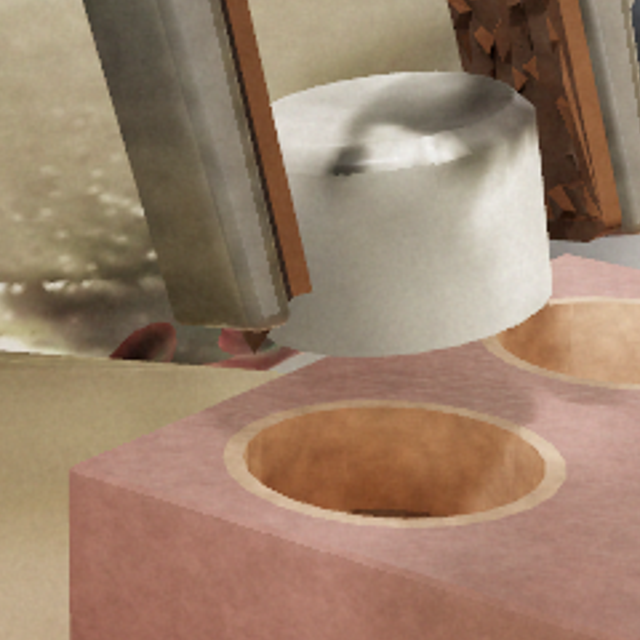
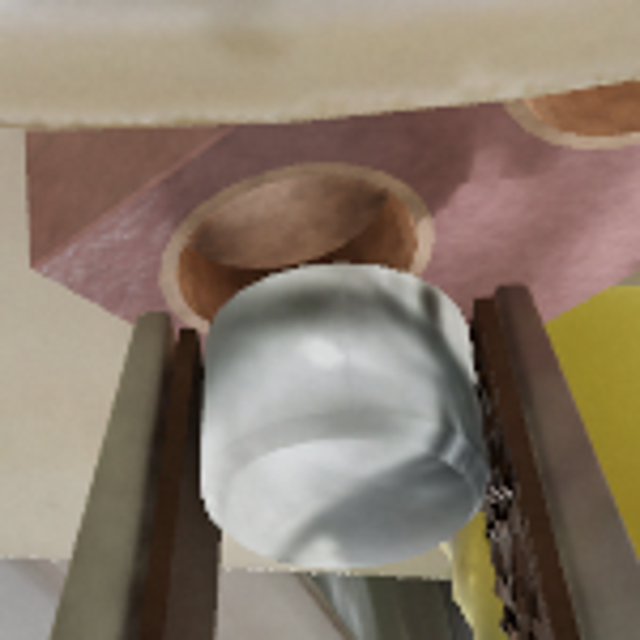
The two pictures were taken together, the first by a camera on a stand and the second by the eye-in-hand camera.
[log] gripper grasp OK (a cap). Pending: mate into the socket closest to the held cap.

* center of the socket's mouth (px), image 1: (394, 459)
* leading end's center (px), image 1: (403, 300)
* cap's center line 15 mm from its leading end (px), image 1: (386, 157)
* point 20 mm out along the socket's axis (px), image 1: (403, 270)
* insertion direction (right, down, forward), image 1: [-0.04, 0.94, 0.34]
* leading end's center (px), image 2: (336, 348)
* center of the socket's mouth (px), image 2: (298, 262)
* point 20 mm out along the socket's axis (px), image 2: (332, 396)
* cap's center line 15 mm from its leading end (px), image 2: (343, 465)
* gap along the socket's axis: 15.8 mm
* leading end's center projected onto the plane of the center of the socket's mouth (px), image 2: (308, 244)
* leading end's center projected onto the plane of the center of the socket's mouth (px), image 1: (396, 446)
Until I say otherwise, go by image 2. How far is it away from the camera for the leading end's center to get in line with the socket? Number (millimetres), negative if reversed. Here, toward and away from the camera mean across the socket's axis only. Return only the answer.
+2.9
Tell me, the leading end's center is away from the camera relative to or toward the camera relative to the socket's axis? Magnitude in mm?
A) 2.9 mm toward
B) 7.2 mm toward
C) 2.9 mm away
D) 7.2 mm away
A
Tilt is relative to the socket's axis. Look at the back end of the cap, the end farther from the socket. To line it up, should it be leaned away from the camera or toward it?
Away
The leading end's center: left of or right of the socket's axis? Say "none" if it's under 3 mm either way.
none
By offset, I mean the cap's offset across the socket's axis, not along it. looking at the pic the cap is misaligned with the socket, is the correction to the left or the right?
to the left
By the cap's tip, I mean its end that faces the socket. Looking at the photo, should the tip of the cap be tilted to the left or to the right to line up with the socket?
To the left.
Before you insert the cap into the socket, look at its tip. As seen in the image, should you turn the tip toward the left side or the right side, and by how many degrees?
The left side, 9 degrees
